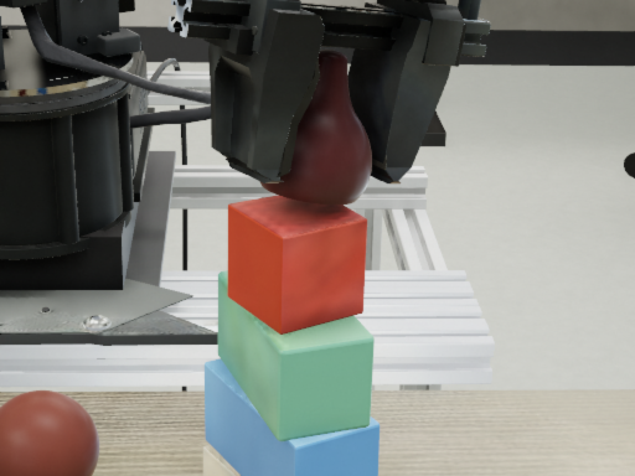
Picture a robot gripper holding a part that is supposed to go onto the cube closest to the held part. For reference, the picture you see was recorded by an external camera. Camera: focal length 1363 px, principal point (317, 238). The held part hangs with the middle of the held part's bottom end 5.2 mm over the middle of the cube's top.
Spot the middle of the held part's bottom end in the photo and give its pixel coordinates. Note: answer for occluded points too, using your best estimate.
(308, 191)
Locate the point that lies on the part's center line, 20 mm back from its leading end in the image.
(320, 122)
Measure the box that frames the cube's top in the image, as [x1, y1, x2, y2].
[226, 186, 370, 237]
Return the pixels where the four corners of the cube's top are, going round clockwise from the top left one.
(226, 203), (314, 186), (370, 218), (279, 237)
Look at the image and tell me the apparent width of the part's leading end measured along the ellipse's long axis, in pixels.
103
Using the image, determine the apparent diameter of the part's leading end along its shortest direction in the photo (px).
23
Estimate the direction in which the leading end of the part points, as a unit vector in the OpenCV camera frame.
[-0.16, 0.95, 0.25]
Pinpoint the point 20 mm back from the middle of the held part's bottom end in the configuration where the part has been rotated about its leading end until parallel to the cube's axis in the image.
(310, 123)
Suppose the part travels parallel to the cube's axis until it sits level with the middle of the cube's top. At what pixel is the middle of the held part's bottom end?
(308, 208)
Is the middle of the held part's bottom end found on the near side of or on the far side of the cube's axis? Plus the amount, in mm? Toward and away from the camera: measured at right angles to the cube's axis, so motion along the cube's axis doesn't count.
2.1 mm to the far side
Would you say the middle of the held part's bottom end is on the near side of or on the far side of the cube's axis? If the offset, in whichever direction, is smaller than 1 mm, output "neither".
Far side
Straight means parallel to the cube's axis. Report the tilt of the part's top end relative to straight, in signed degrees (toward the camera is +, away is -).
-7°
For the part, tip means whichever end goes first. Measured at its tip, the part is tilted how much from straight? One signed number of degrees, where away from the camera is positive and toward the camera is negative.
-7°
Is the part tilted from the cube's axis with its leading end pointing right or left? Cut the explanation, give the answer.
Left
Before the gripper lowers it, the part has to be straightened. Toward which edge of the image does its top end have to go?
Left
